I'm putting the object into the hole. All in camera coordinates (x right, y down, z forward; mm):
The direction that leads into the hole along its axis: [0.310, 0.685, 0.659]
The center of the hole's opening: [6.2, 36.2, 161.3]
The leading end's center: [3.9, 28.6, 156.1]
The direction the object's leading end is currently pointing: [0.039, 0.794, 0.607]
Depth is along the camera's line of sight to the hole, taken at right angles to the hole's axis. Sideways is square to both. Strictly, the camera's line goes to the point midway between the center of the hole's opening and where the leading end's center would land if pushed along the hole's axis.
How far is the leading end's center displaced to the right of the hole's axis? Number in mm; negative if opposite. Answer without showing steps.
1.2
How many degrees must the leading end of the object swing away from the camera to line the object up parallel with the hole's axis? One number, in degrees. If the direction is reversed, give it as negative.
0
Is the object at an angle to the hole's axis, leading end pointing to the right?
no
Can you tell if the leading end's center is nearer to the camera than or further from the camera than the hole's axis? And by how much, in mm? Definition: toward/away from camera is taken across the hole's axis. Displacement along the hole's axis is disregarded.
1.2 mm further
